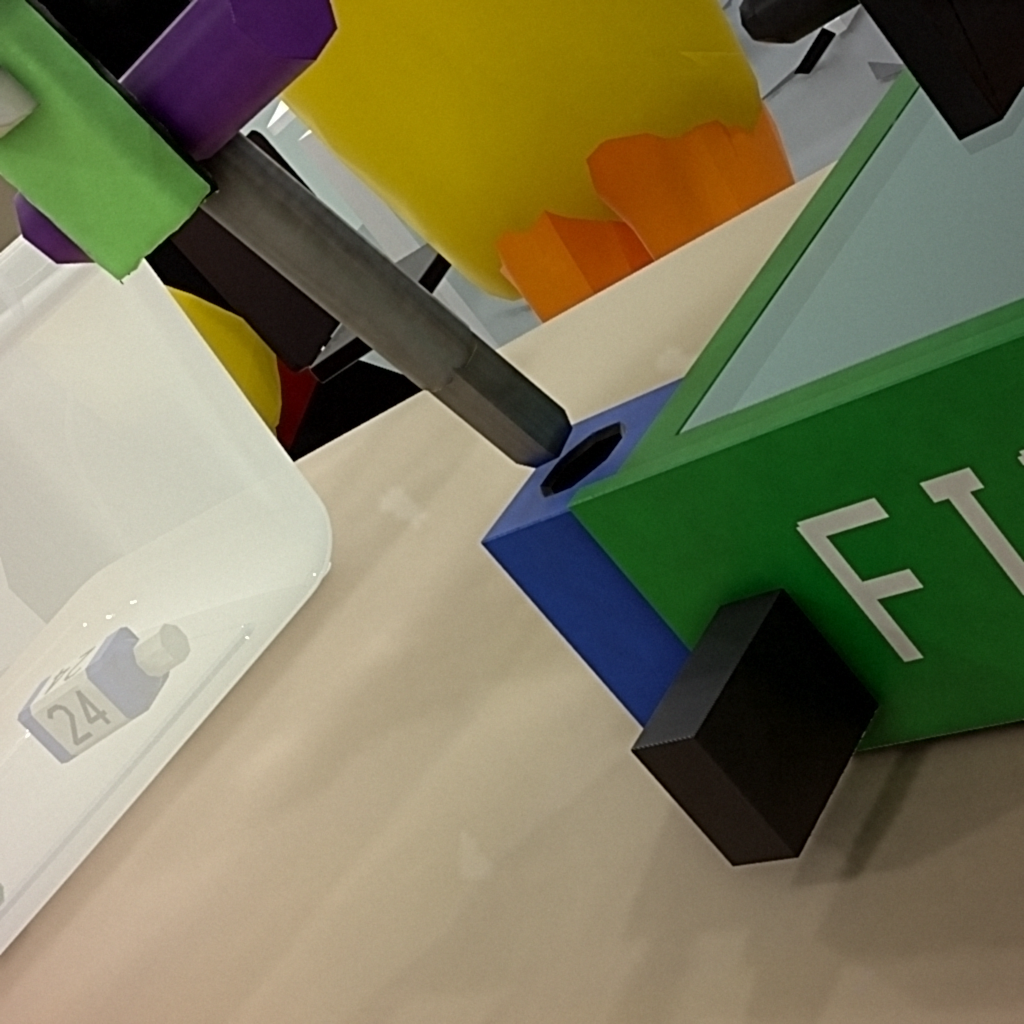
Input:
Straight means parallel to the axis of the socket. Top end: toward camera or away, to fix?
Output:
away

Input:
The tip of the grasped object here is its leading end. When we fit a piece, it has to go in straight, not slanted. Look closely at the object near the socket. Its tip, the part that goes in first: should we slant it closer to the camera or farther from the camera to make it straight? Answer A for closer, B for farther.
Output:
A

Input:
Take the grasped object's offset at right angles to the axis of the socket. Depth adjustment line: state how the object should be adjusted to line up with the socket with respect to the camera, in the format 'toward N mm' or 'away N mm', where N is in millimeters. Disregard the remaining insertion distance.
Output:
toward 5.2 mm

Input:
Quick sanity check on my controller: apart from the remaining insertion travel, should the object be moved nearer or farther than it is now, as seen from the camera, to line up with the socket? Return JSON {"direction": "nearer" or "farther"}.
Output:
{"direction": "nearer"}

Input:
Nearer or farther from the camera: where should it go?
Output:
nearer

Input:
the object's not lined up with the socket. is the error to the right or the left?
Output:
to the left

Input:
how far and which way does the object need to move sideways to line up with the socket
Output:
2.1 mm right

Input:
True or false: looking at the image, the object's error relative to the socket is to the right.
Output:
False

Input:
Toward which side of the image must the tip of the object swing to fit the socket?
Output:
Left

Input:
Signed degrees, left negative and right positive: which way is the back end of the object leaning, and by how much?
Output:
-9.3°
